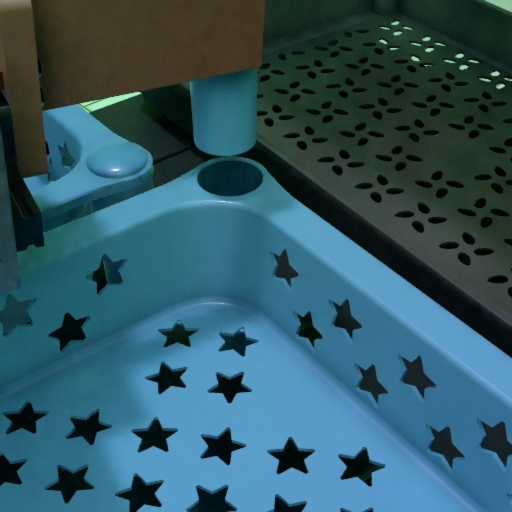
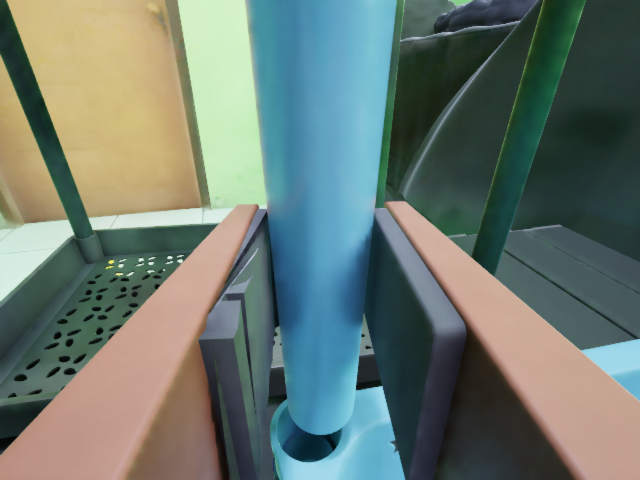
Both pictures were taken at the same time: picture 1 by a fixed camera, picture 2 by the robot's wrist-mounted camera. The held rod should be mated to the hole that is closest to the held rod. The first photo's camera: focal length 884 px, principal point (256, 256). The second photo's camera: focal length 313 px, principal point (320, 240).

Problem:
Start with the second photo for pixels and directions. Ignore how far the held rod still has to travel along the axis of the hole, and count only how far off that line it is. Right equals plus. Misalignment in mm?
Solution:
3.2 mm
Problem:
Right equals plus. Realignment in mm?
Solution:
-3.2 mm
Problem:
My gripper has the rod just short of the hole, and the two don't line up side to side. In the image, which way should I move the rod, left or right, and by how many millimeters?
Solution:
Left, 3.2 mm
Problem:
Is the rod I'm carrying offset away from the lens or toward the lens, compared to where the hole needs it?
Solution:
It's offset toward the lens.
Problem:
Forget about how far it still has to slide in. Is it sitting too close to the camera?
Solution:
Yes
